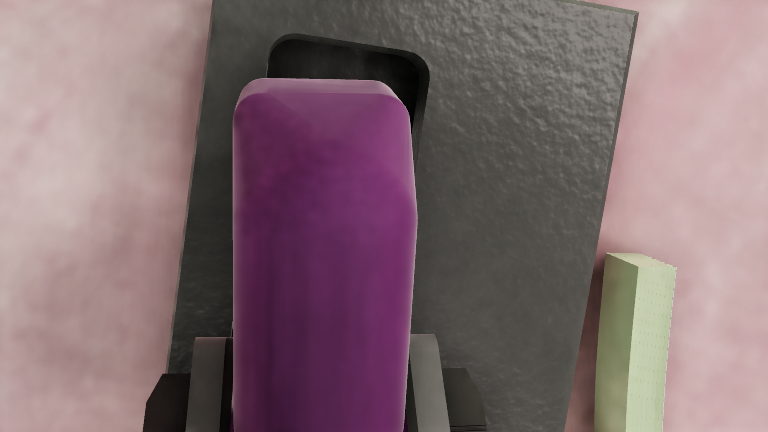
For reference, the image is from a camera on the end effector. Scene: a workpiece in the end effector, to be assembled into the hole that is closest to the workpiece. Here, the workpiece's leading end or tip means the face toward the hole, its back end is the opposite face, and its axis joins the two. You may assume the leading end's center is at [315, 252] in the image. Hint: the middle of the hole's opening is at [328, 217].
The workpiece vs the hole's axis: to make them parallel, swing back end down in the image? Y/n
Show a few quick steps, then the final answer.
Leading end at [315, 252]
30 mm back along its center line: [322, 321]
If it were straight, that would be at [325, 286]
The difference has a component of 35.8 px down in the image
At about 6.61 px/mm, that's 35.8 / 6.61 = 5.4 mm
Its back end leans asin(5.4 / 30) = 10° that way, so its leading end points up in the image
=> No

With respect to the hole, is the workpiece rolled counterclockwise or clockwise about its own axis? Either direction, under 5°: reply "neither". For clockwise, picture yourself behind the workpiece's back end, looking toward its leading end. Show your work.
Across its leading end, its midline runs from [239, 252] to [389, 252]
Matched to the hole, that would run from [240, 243] to [388, 261]
So it's rolled about 7° counterclockwise
=> Counterclockwise

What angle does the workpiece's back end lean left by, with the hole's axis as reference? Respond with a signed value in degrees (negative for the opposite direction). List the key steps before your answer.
Leading end at [315, 252]
30 mm back along its center line: [322, 321]
If it were straight, that would be at [325, 286]
The difference has a component of 3.2 px left
At about 6.76 px/mm, that's 3.2 / 6.76 = 0.5 mm
Its back end leans asin(0.5 / 30) = 1° that way, so its leading end points right
=> 1

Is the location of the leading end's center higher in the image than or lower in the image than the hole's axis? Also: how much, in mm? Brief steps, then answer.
Leading end at [315, 252], hole at [328, 217]
Gap along the axis ≈ 6.9 mm
Pushed straight in, it lands at [313, 246]
Its miss has a component of 28.9 px down in the image
Scale that way ≈ 5.15 px/mm
Offset = 28.9 / 5.15 = 5.6 mm
=> Lower, 5.6 mm
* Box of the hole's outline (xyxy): [224, 28, 433, 394]
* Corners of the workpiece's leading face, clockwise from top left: [238, 75], [398, 80], [382, 405], [241, 408]
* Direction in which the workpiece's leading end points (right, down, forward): [-0.11, -0.30, 0.95]
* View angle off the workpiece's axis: 20°
